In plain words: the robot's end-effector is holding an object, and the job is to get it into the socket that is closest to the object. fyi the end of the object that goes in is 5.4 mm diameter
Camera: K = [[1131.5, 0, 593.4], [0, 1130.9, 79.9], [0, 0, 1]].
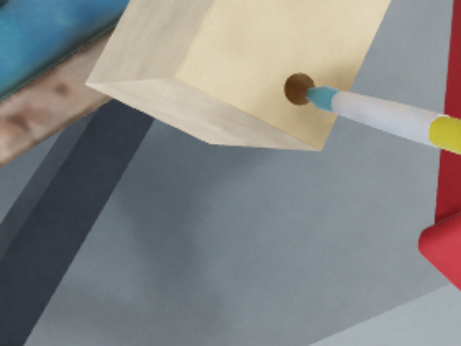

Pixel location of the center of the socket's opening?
[299, 89]
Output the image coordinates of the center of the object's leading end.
[309, 93]
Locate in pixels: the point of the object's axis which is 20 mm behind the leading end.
[364, 109]
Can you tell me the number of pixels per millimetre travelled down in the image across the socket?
5.3
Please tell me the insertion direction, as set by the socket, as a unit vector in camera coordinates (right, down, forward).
[-0.61, 0.02, 0.79]
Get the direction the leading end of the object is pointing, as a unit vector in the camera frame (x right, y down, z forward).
[-0.66, -0.13, 0.74]
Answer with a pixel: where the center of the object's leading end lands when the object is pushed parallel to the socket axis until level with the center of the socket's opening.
[306, 93]
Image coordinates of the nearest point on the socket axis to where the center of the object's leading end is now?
[303, 89]
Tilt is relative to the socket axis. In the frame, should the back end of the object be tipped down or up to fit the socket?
up
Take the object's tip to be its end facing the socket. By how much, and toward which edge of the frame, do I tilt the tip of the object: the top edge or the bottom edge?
9° toward the bottom edge
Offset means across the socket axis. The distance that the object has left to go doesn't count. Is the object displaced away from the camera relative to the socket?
Yes
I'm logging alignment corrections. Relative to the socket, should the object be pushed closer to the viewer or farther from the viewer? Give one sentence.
It should be pushed closer to the viewer.
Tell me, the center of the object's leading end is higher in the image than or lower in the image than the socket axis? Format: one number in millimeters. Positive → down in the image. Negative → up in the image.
0.9
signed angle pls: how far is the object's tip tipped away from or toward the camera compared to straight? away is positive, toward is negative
-4°
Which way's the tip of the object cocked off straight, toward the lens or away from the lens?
Toward
